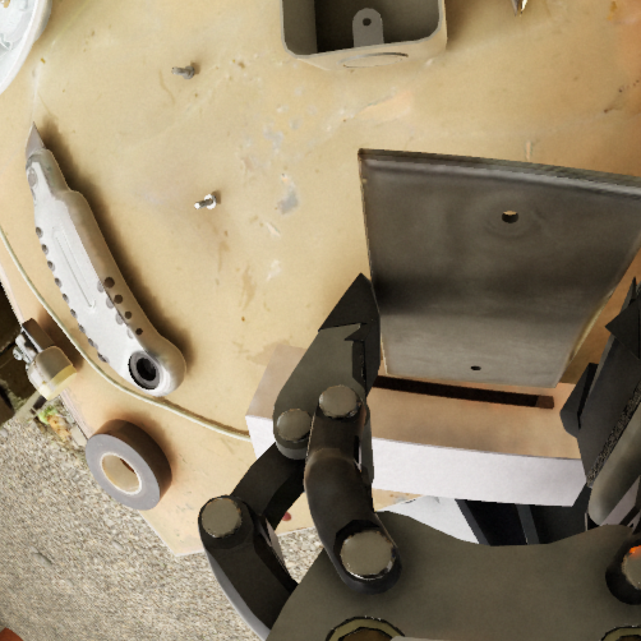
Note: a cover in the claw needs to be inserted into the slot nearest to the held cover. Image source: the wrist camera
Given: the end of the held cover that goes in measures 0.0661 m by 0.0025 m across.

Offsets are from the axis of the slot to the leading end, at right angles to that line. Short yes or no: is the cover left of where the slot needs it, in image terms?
No
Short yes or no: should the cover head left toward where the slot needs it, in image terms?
Yes
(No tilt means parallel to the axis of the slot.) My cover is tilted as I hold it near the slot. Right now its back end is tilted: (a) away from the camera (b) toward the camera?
b
